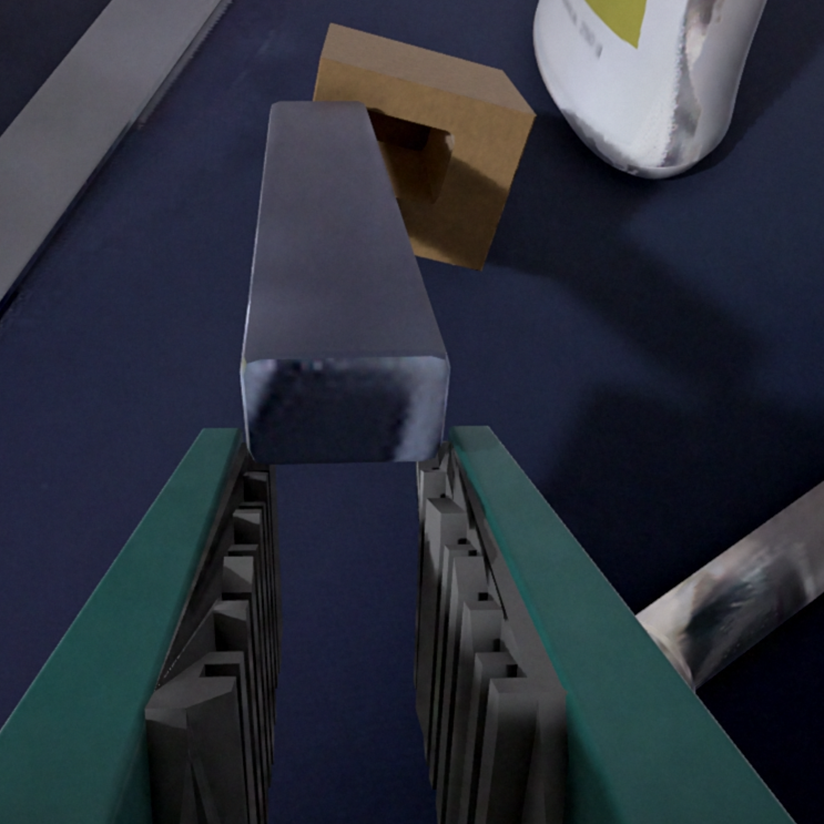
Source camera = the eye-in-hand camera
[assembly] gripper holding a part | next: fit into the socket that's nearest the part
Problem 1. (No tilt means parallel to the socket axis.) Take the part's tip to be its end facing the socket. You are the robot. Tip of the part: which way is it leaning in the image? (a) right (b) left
b
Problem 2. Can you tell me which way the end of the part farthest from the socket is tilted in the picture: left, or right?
Right
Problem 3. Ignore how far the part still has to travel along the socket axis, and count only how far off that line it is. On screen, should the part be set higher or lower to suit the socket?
lower
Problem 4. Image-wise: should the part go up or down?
Down
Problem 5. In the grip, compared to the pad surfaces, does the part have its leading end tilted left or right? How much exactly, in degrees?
left, 2°
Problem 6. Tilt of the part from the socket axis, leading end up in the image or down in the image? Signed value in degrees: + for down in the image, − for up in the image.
0
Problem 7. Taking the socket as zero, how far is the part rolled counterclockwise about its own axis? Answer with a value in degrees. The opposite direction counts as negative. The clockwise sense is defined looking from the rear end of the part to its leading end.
13
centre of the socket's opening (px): (396, 158)
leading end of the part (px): (318, 133)
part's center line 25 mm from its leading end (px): (322, 175)
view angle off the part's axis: 12°
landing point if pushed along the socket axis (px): (319, 128)
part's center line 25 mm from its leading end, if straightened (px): (310, 175)
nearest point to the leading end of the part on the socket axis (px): (397, 164)
